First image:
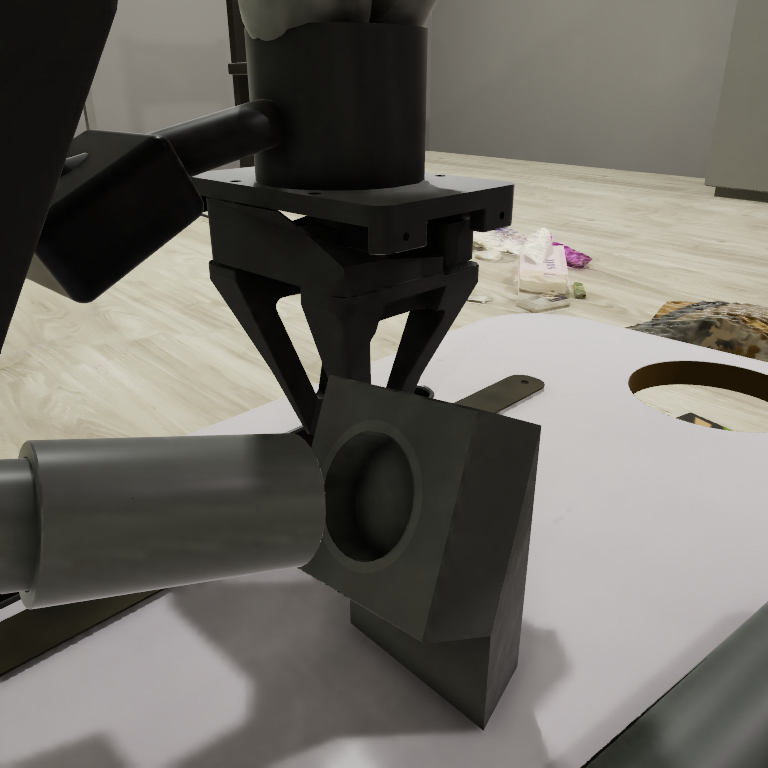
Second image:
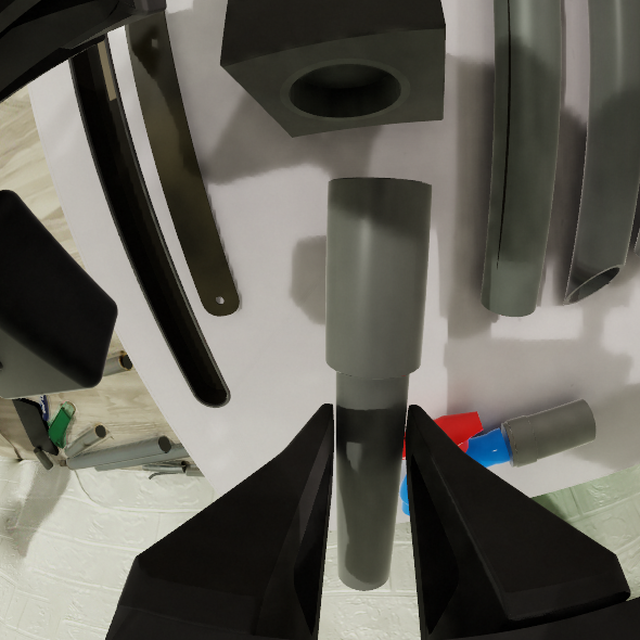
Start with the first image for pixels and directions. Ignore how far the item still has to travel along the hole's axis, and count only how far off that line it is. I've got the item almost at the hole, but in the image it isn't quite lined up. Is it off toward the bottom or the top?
bottom

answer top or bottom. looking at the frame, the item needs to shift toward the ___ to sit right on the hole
top

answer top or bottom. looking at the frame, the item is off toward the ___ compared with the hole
bottom

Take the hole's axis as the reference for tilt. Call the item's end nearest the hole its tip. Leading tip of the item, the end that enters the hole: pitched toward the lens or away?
Toward the lens

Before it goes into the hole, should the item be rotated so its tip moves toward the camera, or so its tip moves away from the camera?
It should be rotated so its tip moves away from the camera.

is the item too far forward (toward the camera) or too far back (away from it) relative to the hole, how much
too far forward, 7.4 mm

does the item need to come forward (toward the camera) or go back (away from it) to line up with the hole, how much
back, 7.4 mm

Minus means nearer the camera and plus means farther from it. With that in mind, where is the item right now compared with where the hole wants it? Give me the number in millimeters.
-7.4 mm

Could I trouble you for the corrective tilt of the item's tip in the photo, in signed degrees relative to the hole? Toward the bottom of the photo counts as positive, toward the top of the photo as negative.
+9°
